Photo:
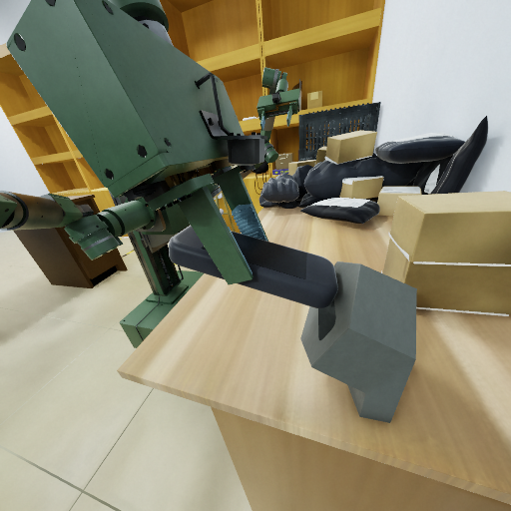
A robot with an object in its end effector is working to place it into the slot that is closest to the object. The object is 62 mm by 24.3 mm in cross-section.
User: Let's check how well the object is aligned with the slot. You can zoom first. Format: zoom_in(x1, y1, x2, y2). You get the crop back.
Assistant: zoom_in(130, 160, 400, 430)
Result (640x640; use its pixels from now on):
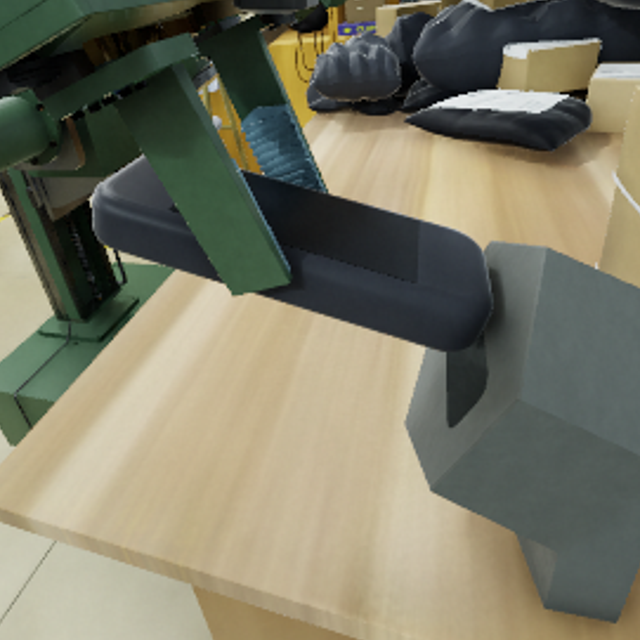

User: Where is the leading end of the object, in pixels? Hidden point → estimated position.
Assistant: [481, 294]

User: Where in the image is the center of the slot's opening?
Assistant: [463, 348]

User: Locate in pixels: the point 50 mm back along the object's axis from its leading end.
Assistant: [361, 259]

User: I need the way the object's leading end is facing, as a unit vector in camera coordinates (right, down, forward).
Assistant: [0.95, 0.28, -0.11]

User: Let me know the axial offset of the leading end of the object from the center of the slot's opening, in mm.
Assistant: 3.7 mm

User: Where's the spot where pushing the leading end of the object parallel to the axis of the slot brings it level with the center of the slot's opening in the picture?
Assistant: [490, 298]

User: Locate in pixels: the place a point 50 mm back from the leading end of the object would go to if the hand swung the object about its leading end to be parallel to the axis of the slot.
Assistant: [368, 243]

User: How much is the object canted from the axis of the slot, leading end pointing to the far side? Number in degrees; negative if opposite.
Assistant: -3.9

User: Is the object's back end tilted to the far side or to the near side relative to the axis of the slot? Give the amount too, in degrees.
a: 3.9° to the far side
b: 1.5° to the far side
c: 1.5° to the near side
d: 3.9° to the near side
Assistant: a

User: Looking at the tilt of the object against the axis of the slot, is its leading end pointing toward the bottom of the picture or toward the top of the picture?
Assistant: up

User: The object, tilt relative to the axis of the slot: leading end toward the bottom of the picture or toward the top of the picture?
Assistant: up

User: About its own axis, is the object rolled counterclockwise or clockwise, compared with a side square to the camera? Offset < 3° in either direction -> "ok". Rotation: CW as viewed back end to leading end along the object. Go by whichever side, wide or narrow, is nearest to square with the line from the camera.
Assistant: clockwise

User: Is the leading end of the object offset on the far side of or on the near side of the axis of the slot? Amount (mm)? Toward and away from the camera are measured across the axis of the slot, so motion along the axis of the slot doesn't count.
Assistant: Can't tell exactly from this view: probably between 11.0 mm to the near side and 0.0 mm. I'd look again from closer, or from another side.
